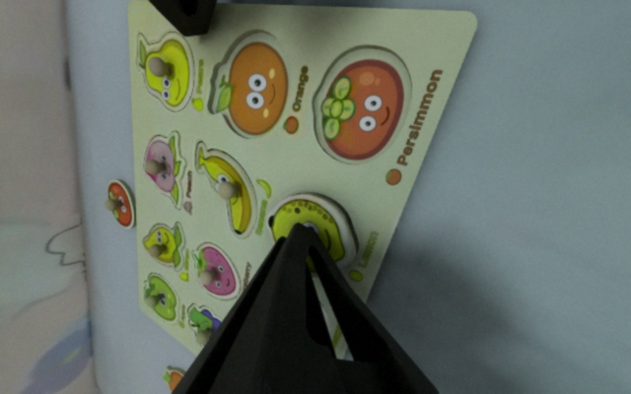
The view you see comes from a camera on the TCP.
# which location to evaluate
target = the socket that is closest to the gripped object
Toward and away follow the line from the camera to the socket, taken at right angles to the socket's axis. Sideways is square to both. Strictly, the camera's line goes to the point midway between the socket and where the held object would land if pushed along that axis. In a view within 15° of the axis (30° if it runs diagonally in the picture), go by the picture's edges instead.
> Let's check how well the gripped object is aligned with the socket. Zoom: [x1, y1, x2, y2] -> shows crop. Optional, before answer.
[250, 180, 420, 350]
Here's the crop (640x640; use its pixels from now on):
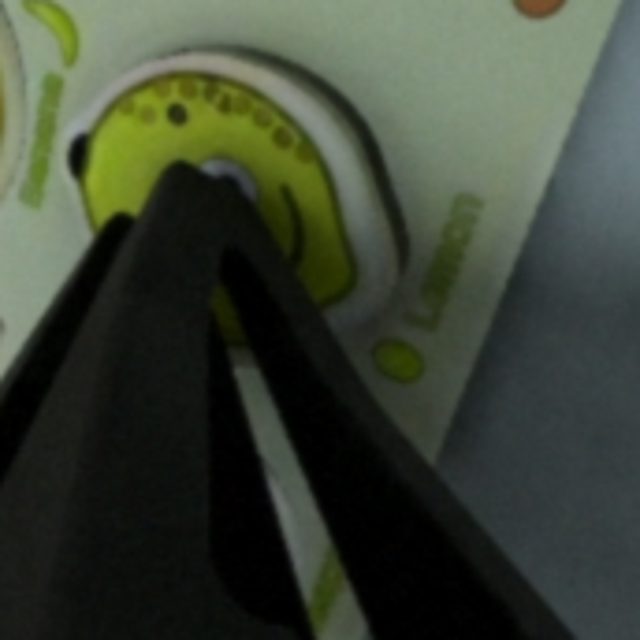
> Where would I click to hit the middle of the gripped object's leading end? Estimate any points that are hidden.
(221, 205)
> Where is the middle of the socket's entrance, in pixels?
(233, 195)
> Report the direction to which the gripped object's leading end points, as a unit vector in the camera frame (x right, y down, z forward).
[0.42, -0.14, 0.90]
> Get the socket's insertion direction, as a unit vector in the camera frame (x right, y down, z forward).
[0.38, -0.19, 0.90]
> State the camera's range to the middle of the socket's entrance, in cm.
12.4 cm
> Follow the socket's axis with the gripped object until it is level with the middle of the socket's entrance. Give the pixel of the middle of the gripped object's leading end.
(232, 195)
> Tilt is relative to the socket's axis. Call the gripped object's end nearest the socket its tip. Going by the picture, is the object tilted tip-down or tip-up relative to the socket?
tip-down
